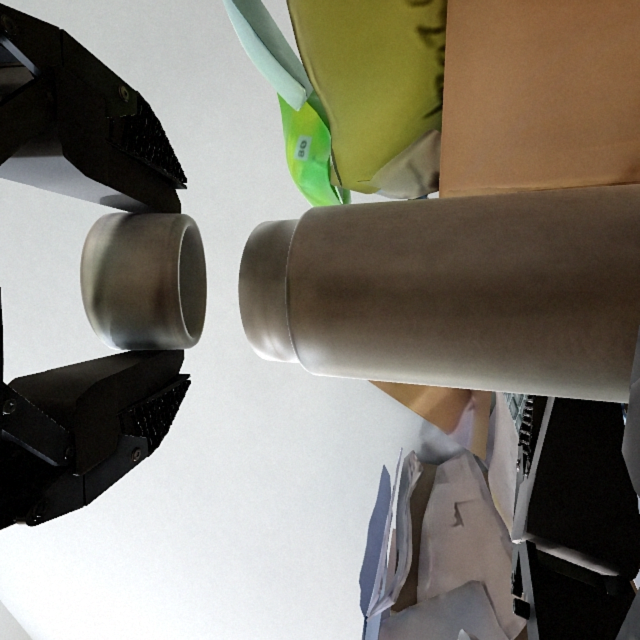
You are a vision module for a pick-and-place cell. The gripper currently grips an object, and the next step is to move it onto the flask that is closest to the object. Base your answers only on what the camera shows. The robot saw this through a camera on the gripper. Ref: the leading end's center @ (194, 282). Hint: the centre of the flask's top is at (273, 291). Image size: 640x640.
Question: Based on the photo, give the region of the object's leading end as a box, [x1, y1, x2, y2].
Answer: [176, 214, 207, 347]
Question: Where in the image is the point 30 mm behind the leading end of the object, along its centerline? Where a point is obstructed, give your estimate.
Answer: (127, 282)
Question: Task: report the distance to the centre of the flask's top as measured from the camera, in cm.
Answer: 14.2 cm
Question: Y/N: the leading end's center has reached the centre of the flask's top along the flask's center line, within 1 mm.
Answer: no
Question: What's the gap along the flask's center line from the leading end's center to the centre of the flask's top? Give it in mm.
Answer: 47.2 mm
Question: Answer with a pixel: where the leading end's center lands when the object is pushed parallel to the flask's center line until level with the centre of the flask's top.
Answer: (286, 281)
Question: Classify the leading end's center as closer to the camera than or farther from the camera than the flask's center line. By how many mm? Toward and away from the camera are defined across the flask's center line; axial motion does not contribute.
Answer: farther, 12.9 mm
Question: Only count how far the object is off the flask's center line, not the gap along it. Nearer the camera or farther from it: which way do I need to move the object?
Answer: Nearer the camera.
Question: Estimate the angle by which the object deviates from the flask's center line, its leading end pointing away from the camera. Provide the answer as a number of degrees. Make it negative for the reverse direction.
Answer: 25.5
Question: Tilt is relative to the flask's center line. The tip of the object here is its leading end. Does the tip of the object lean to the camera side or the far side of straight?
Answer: It leans to the far side, by 25.5°.
